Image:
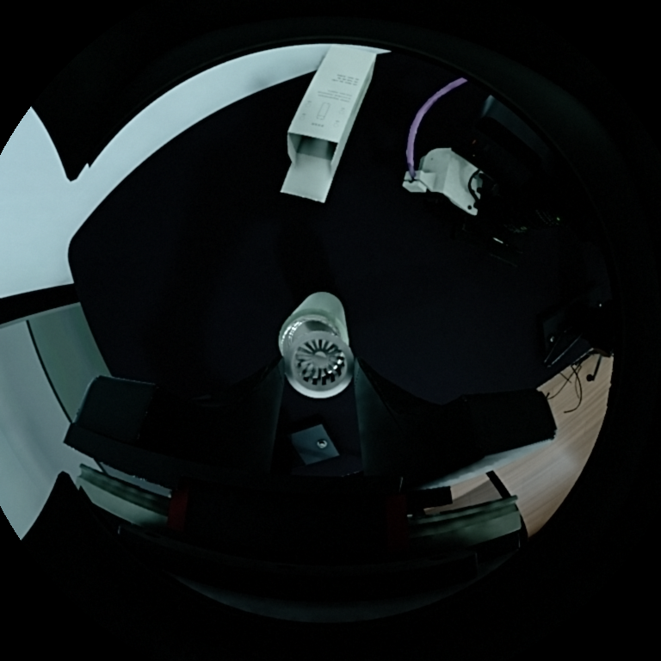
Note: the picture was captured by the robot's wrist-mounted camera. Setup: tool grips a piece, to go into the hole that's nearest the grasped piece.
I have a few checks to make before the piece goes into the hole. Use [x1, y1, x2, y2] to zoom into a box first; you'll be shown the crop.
[250, 280, 380, 410]
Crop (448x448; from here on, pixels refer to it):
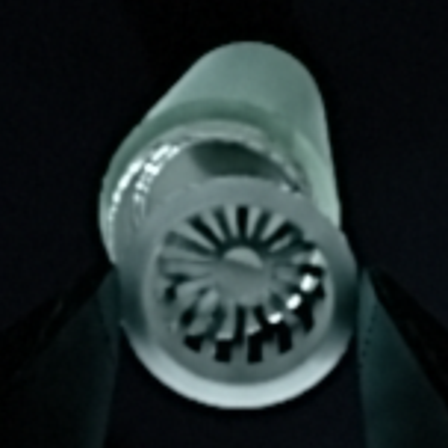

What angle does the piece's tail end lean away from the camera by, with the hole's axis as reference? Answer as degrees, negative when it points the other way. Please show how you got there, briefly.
If it were straight, the piece would be seen about 20° from end-on
It's seen about 19° from end-on
Its tail end leans 20 - 19 = 1° closer to the camera, so its leading end points farther from the camera
Answer: -1

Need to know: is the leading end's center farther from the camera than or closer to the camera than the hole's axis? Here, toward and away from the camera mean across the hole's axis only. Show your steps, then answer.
Leading end at (241, 266), hole at (211, 239)
Gap along the axis ≈ 36.2 mm
Pushed straight in, it lands at (251, 212)
Its miss has a component of 36.2 px closer to the camera
Scale that way ≈ 4.14 px/mm
Offset = 36.2 / 4.14 = 8.7 mm
Answer: closer

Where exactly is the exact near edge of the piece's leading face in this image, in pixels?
(260, 189)

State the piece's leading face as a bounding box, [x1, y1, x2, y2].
[161, 187, 322, 340]

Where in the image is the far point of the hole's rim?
(190, 331)

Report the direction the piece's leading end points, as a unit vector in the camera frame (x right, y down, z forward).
[0.00, -0.23, 0.97]

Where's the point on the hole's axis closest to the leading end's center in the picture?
(194, 298)
